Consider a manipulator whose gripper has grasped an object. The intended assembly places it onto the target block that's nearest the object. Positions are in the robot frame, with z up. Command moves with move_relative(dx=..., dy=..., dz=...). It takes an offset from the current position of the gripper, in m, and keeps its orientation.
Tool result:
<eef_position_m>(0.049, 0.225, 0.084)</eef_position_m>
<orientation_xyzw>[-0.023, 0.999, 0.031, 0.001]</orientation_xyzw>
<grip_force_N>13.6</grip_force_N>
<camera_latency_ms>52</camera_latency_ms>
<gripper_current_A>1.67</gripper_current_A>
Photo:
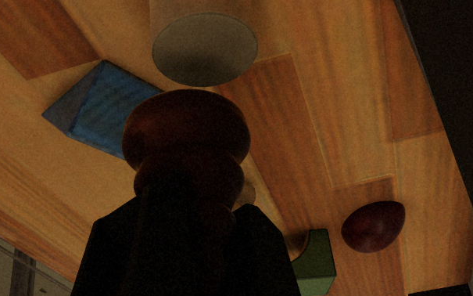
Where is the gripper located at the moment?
(0.049, 0.225, 0.084)
